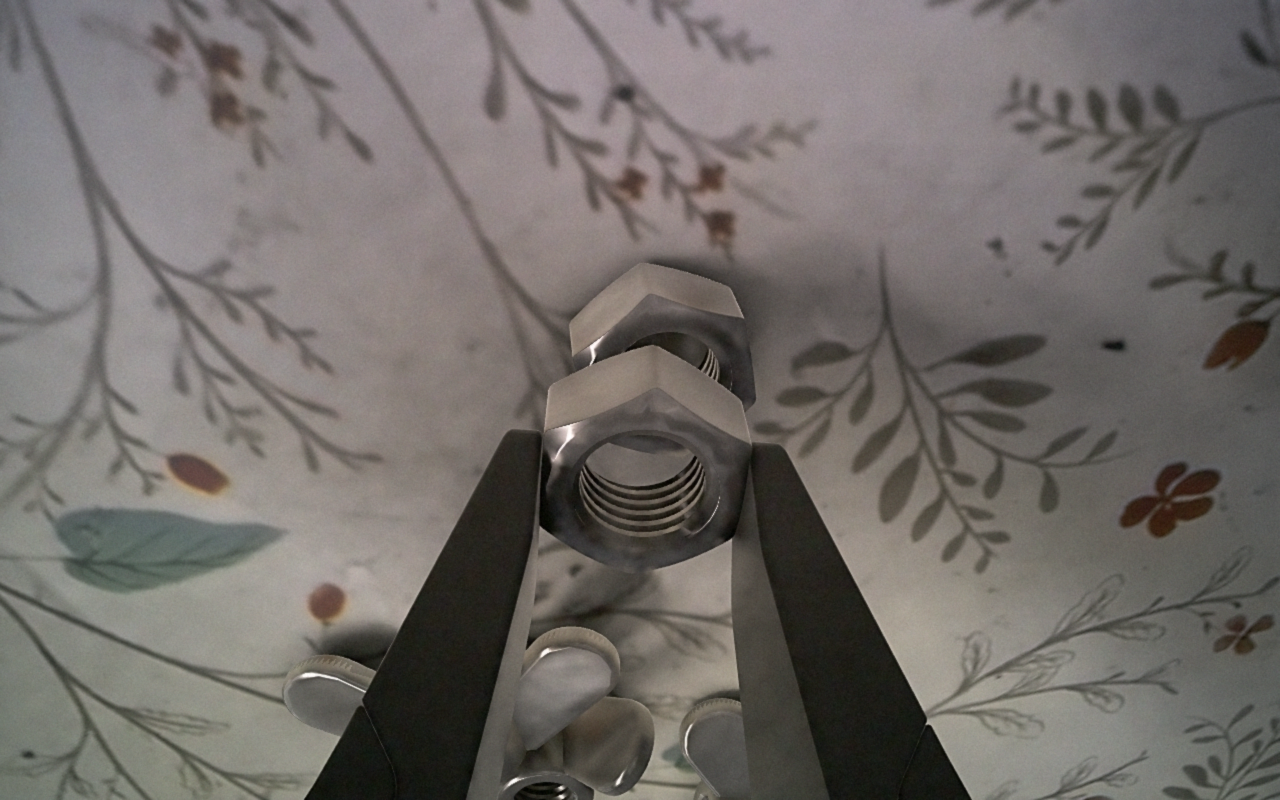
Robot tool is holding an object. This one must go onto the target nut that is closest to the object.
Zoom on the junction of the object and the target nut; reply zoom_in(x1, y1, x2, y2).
zoom_in(370, 70, 820, 520)
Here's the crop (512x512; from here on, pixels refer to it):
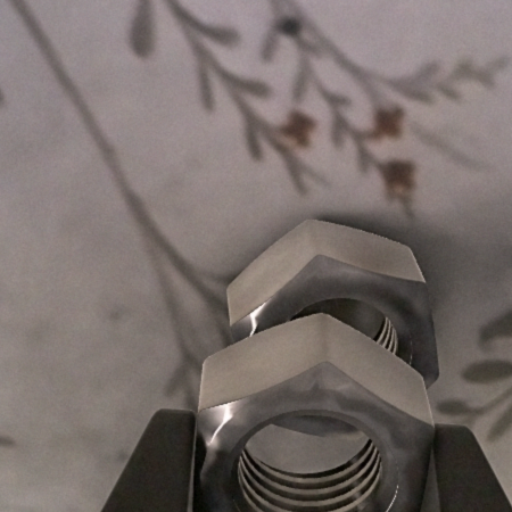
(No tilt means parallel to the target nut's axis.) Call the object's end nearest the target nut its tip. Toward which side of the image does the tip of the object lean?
Right
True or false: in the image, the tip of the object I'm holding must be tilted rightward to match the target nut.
False
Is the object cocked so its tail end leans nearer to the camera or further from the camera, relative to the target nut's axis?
Nearer
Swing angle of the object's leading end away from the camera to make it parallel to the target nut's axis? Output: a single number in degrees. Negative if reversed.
-2
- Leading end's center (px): [307, 413]
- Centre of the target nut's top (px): [339, 358]
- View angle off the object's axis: 34°
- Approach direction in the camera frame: [-0.11, -0.54, 0.84]
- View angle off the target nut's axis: 33°
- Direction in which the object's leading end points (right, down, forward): [-0.03, -0.53, 0.85]
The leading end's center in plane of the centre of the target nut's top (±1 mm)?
No
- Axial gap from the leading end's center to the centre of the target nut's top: 10 mm
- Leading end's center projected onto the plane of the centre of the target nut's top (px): [297, 363]
